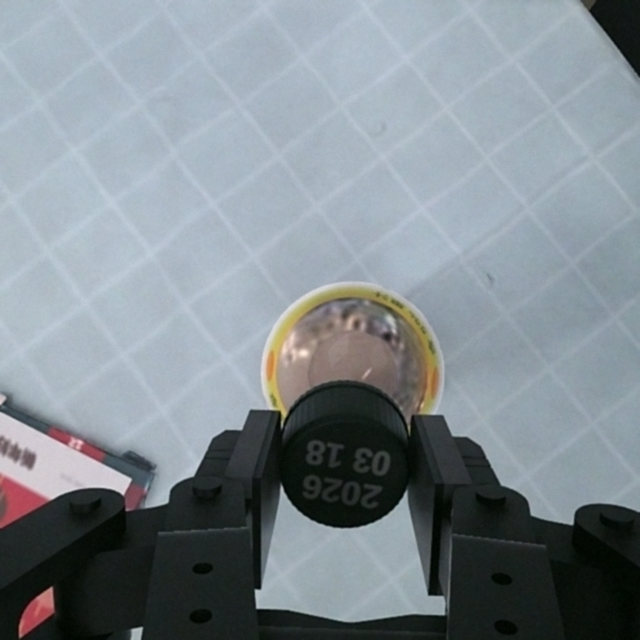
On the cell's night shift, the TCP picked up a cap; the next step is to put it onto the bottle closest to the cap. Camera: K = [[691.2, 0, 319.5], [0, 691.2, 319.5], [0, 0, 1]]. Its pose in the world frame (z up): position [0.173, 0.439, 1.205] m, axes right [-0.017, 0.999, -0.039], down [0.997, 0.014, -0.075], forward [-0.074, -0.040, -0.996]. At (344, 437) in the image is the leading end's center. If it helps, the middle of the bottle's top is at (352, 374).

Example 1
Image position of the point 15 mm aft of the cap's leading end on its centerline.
(344, 471)
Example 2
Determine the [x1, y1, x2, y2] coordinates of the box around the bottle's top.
[308, 330, 396, 419]
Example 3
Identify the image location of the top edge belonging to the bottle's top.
(352, 330)
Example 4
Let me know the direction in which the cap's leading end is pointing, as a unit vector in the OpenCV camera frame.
[0.04, -0.32, 0.95]
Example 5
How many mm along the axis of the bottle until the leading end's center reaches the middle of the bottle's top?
Hard to tell when looking along the axis: roughly 25 to 46 mm. A look from the side would help.
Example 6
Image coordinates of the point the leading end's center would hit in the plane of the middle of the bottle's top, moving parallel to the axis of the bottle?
(345, 428)
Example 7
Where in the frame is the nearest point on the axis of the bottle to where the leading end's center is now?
(353, 375)
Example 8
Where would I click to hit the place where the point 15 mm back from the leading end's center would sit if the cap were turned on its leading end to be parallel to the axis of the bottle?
(344, 444)
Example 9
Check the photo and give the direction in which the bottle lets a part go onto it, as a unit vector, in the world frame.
[0.00, 0.00, -1.00]
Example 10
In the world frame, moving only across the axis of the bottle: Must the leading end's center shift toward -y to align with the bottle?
No
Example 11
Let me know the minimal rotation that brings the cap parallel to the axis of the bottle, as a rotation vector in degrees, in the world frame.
[0, -23, 0]
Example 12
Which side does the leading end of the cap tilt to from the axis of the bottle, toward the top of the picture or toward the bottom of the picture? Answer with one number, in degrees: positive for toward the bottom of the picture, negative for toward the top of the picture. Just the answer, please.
-23
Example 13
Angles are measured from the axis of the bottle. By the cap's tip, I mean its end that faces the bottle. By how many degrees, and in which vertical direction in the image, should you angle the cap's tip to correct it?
23° down
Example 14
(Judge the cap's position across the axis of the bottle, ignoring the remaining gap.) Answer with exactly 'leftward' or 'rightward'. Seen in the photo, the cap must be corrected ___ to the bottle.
rightward
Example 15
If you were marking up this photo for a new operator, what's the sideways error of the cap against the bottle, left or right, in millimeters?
Left, 2.1 mm
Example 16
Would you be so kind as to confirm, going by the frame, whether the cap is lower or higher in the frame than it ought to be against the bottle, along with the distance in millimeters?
Lower, 14.9 mm
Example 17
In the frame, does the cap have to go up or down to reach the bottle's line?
It has to go up in the frame.
